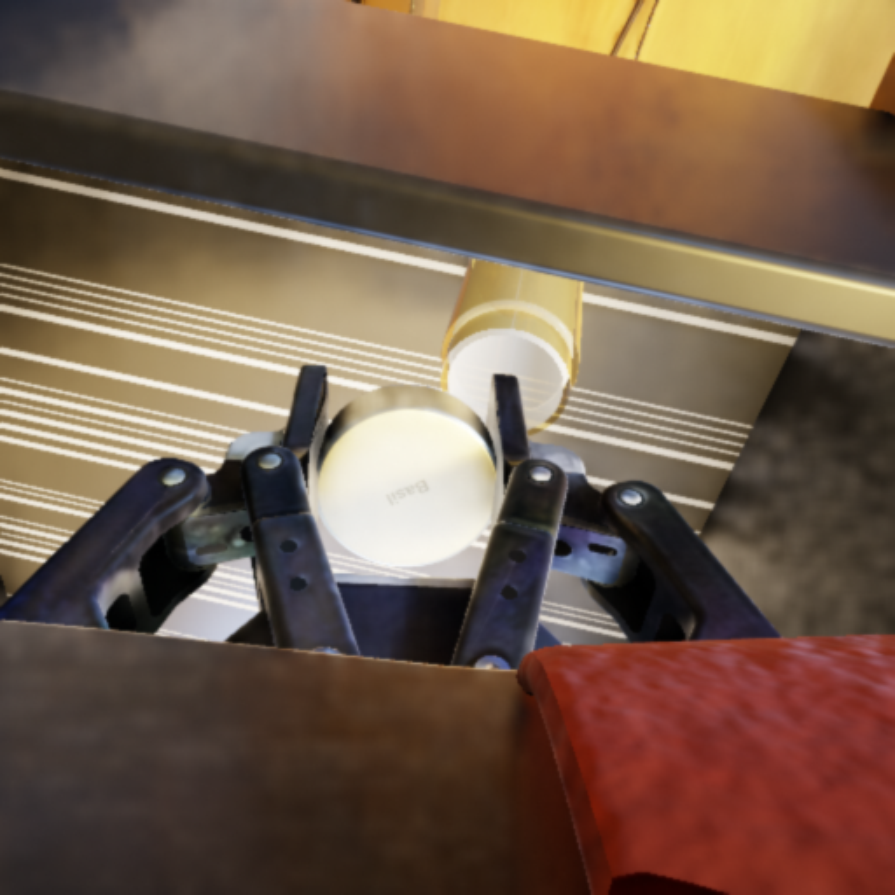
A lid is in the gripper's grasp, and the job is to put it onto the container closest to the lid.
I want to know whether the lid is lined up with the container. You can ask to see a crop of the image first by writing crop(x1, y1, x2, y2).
crop(130, 170, 650, 690)
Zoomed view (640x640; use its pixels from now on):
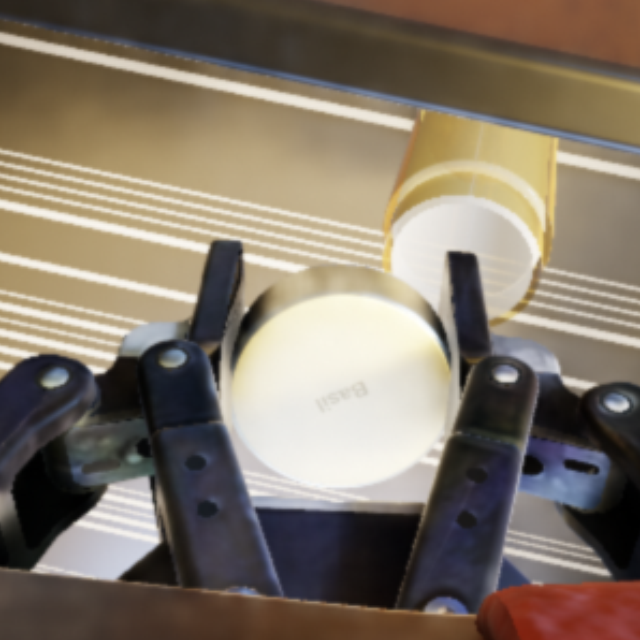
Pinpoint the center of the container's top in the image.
(465, 241)
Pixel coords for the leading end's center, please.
(341, 363)
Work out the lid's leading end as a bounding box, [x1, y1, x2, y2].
[231, 262, 450, 454]
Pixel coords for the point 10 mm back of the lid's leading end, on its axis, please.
(341, 388)
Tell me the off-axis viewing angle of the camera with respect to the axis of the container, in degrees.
32°
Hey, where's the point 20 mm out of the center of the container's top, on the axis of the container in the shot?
(457, 285)
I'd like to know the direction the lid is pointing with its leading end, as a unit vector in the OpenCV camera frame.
[-0.05, -0.46, 0.89]
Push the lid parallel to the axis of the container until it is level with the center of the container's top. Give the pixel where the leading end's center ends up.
(388, 214)
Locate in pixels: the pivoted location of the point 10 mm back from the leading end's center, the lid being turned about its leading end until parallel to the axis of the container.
(331, 394)
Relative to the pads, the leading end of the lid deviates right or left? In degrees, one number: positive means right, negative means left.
-1
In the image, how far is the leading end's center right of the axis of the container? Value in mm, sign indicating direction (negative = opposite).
-20.7
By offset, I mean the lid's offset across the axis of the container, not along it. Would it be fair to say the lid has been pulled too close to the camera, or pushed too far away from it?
pulled
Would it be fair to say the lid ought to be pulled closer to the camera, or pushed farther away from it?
pushed
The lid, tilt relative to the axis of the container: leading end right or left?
left
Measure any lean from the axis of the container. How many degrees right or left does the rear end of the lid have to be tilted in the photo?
10° left.
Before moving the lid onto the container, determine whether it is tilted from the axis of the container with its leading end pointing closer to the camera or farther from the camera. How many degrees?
farther, 12°
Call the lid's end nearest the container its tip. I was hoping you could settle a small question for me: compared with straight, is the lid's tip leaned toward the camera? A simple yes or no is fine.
No
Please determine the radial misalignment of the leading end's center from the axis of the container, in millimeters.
20.8 mm
